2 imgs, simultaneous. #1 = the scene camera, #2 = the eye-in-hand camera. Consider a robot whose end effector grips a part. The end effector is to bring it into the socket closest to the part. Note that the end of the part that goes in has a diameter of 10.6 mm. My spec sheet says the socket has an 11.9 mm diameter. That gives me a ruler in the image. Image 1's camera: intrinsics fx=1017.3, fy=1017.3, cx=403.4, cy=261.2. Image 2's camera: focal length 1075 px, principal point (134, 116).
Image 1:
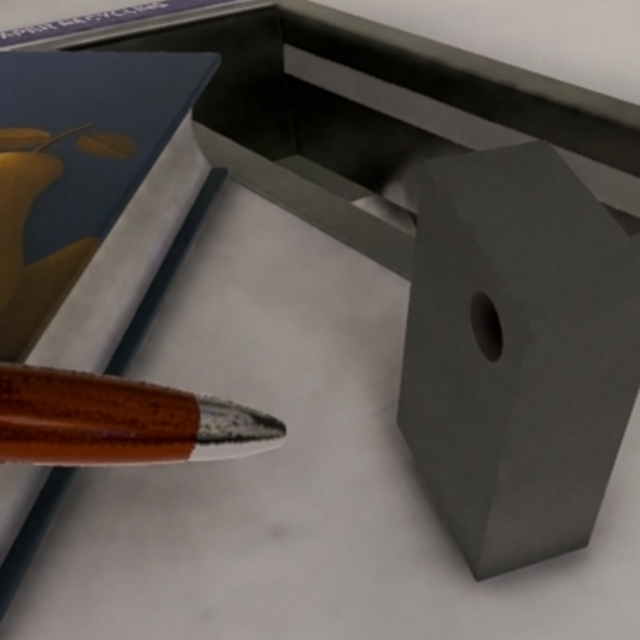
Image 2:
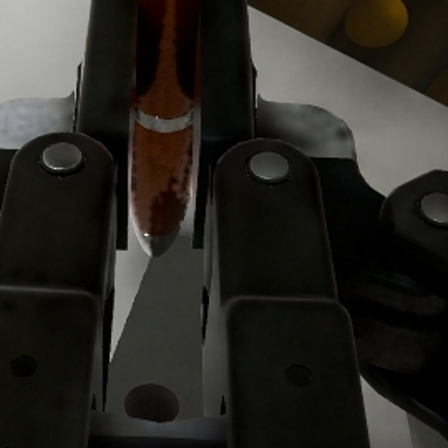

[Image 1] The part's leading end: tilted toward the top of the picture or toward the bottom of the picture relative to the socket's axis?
down

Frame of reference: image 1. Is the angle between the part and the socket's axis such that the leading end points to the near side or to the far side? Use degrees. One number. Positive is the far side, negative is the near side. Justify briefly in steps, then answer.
If it were straight, the part would be seen about 80° from end-on
It's seen about 66° from end-on
Its back end leans 80 - 66 = 14° to the near side, so its leading end points to the far side
So: 14

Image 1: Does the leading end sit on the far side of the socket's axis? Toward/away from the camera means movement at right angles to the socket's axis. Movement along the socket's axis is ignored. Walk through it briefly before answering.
Image 1: leading end at (282, 433), socket at (486, 326)
Image 2: leading end at (155, 249), socket at (151, 405)
Let g be the gap along the axis, d the offset away from image 1's camera, and s the offset downward in image 1
s ≈ 8.6 mm
In image 1 it looks 34.1 mm out along the axis: 0.92 g + 0.39 d - 0.01 s = 34.1
In image 2 it looks -1.9 mm across the axis (right is positive): 0.77 d - 0.63 s = -1.9
Solving: g = 35.2 mm, d = 4.6 mm
So: yes
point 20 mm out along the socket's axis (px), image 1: (369, 354)
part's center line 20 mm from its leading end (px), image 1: (154, 424)
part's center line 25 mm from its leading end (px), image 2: (160, 187)
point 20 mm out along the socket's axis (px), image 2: (157, 338)
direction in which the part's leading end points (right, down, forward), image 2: [-0.02, 0.55, 0.83]
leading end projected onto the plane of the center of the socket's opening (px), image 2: (146, 370)
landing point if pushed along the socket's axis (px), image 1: (488, 381)

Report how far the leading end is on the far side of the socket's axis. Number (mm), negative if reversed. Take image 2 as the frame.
9.7

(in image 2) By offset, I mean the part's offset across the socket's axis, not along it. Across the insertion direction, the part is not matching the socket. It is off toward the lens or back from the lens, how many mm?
Back from the lens, 9.7 mm.
